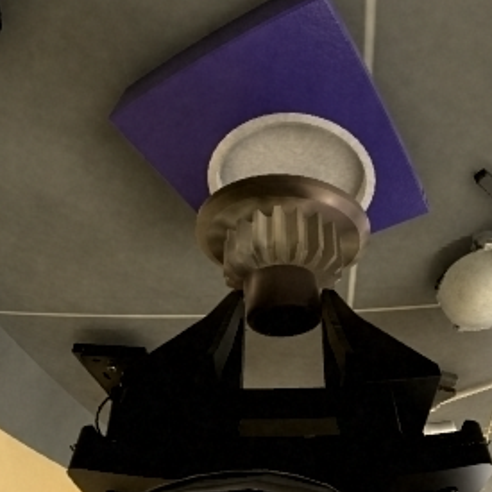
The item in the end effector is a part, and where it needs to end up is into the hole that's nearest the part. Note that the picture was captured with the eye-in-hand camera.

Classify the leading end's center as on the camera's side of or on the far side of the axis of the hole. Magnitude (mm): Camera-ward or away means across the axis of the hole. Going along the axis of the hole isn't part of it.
7 mm to the camera's side
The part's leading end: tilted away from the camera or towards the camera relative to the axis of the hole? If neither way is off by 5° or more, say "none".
Towards
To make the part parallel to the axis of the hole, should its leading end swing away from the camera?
Yes
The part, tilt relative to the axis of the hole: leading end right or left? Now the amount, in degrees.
0°
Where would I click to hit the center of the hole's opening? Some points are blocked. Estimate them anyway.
x=292, y=186
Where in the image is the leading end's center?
x=283, y=231
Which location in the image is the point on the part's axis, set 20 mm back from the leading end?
x=283, y=268
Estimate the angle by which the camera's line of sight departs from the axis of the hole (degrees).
40
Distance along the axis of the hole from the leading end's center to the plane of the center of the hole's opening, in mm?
40 mm
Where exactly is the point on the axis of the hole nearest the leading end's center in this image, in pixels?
x=293, y=241
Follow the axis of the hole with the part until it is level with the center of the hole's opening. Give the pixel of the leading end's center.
x=283, y=176
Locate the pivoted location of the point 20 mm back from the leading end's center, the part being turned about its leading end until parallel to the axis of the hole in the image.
x=283, y=264
